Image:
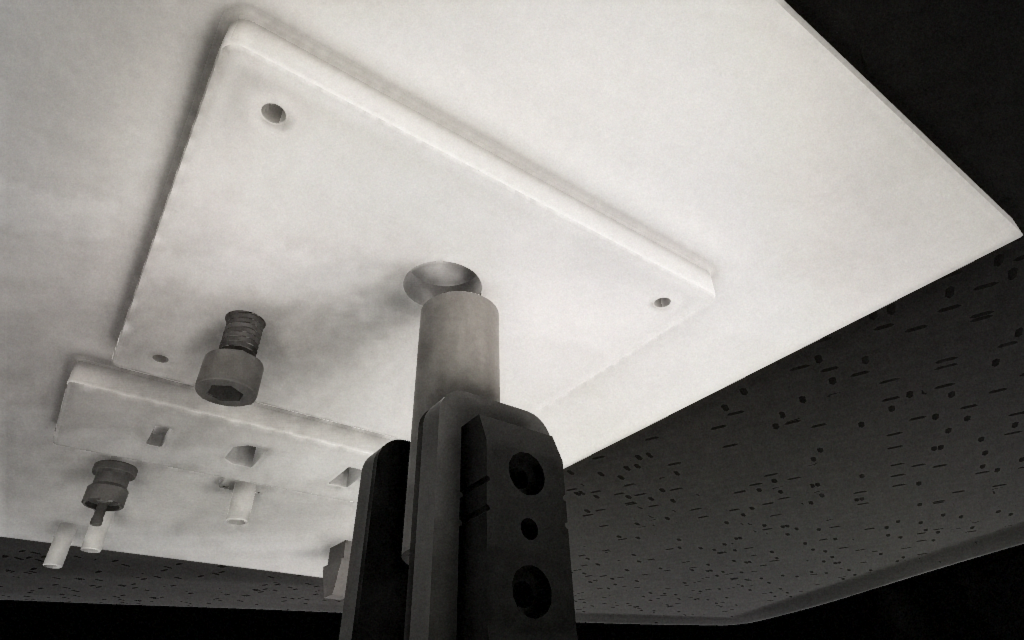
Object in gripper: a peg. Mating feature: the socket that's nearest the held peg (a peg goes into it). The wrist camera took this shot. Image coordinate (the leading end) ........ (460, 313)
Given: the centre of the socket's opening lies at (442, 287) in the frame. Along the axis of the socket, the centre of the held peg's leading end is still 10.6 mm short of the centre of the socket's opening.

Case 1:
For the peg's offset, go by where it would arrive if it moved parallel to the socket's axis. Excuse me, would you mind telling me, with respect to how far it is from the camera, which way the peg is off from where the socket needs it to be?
Too near the camera

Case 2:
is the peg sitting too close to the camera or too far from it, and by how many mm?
too close to the camera, 5.1 mm

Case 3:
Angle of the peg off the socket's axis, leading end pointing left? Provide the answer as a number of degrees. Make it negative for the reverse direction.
0
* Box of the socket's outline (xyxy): [403, 262, 481, 310]
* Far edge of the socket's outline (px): (442, 310)
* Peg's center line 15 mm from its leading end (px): (457, 376)
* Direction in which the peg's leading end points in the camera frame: [-0.02, -0.81, 0.58]
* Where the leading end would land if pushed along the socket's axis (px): (461, 273)
